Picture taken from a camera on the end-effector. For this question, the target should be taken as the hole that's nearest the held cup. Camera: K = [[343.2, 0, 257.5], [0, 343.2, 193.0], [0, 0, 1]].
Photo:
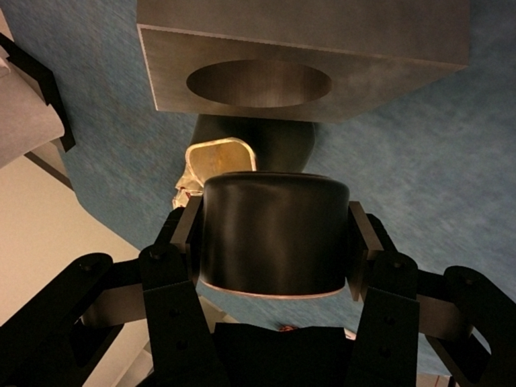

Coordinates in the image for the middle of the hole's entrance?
(259, 88)

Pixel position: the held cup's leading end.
(276, 176)

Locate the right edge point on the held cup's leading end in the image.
(339, 179)

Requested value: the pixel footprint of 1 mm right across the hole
2.5

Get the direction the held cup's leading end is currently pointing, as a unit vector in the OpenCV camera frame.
[0.04, -1.00, 0.04]

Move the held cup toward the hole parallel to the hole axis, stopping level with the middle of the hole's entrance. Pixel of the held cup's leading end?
(277, 88)

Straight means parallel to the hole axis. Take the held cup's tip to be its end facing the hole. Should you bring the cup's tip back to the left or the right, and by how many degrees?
The left, 2°

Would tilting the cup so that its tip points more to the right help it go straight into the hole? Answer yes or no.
no

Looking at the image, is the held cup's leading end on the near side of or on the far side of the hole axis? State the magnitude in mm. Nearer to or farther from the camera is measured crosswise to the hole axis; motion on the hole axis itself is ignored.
0.4 mm to the near side

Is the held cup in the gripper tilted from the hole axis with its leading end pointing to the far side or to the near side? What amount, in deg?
2 degrees to the far side

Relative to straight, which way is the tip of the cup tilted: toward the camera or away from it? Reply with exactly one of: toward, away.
away

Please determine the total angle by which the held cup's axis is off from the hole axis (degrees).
2
